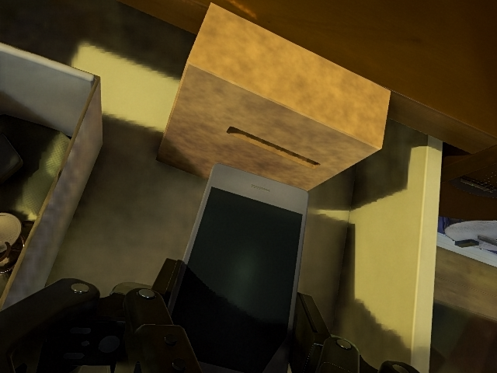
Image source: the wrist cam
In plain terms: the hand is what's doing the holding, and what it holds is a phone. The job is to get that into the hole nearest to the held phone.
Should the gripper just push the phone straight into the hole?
Not yet. Swing the phone's rear end 3° to the left and 14° away from the viewer, pivoting on its leading end. Roll it 8° clockwise, as seen from its rear end. Shift the phone 2.0 mm to the right and 4.3 mm toward the viewer. Then slide it straight in.
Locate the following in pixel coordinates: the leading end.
(261, 179)
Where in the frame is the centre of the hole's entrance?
(274, 148)
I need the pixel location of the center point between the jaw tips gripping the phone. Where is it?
(233, 293)
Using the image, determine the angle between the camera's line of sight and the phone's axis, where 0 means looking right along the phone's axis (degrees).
53
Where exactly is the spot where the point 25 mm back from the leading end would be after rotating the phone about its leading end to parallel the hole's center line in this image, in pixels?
(249, 223)
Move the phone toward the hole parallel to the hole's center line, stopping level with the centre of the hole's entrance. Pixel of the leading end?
(269, 151)
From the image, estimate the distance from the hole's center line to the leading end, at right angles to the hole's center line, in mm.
4.7
